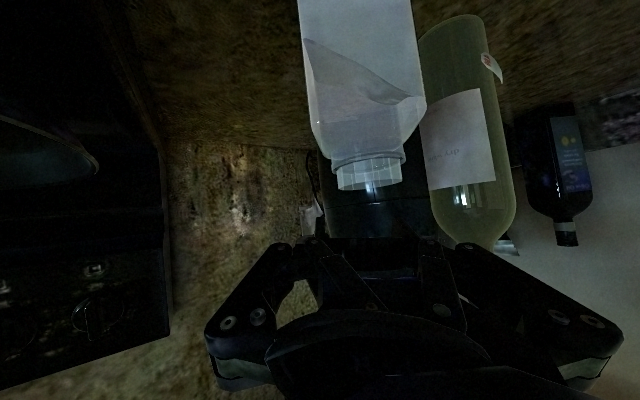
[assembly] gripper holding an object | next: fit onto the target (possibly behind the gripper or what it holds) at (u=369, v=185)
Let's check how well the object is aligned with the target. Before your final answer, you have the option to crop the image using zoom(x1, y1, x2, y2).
zoom(280, 150, 430, 300)
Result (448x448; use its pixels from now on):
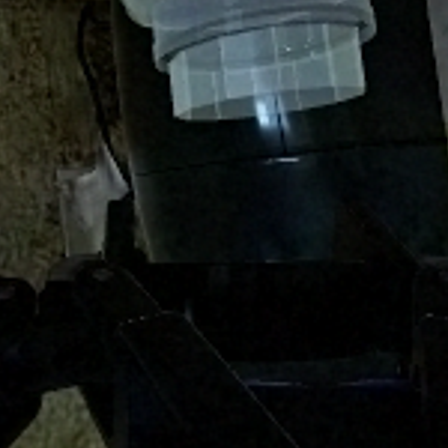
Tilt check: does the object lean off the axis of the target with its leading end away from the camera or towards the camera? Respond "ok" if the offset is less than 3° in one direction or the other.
away
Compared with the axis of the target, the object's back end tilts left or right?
left
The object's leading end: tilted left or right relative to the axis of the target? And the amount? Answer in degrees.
4° right
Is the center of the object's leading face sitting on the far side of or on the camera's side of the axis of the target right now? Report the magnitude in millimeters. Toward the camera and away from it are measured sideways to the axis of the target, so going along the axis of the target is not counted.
Can't tell exactly from this view: somewhere between 27.0 mm to the camera's side and 0.0 mm. A closer look or another angle would help.
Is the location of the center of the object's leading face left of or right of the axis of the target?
left
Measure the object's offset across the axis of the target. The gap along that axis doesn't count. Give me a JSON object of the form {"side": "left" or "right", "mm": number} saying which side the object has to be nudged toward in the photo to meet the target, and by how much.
{"side": "right", "mm": 10.5}
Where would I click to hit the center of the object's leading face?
[245, 263]
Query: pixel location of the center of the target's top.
[268, 105]
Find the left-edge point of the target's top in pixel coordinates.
[175, 117]
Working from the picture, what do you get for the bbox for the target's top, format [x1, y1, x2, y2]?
[176, 86, 366, 120]
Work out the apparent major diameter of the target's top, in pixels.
192
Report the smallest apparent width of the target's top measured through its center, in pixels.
22
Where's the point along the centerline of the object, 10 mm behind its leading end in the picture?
[247, 305]
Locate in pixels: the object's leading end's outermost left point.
[135, 265]
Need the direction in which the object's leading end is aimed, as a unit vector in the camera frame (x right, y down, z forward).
[-0.01, -0.98, 0.20]
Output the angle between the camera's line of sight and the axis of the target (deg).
83
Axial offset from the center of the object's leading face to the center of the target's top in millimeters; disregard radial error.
39.0 mm
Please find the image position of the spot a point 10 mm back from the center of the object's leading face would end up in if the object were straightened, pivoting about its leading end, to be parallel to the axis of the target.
[250, 304]
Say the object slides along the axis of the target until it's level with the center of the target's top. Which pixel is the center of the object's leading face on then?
[225, 106]
